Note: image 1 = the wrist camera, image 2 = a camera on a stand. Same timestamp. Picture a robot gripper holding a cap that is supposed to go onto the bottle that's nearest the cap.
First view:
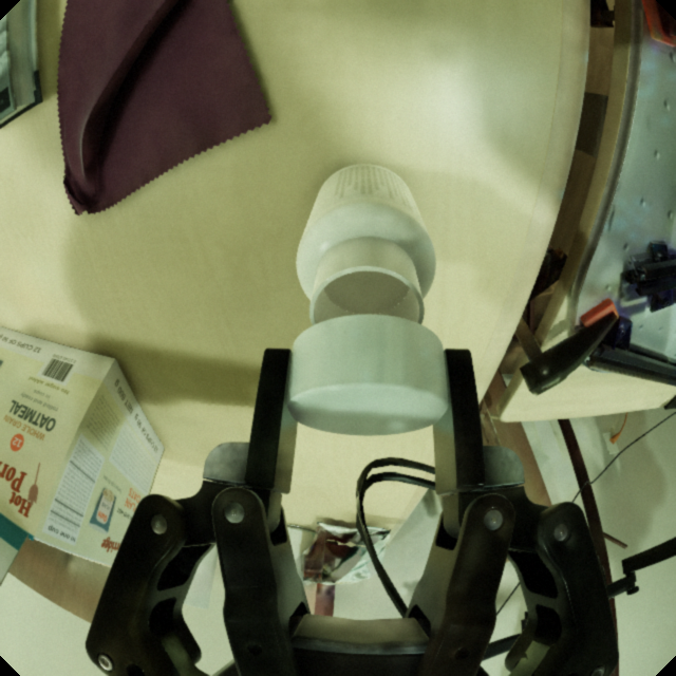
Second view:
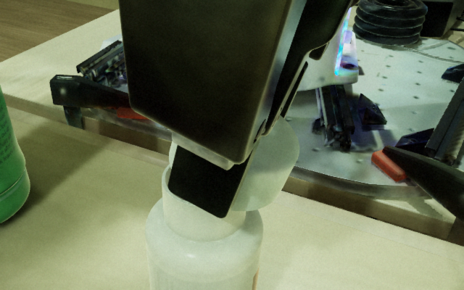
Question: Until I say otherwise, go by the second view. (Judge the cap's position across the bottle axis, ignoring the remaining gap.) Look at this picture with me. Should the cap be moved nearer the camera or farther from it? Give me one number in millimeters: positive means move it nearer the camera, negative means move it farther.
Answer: -3.1 mm
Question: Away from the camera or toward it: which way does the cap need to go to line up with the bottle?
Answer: away
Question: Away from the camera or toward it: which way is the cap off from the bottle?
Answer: toward
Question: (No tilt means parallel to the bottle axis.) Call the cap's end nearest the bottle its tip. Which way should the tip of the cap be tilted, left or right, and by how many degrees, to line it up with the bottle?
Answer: Right, 14 degrees
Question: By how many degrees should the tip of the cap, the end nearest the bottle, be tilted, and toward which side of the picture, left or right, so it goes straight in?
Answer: 14° to the right
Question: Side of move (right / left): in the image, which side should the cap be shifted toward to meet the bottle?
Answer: Left
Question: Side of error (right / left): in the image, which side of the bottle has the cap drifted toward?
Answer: Right
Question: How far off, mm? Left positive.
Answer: -8.3 mm
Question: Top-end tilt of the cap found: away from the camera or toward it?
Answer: The top end is tilted 6° toward the camera.
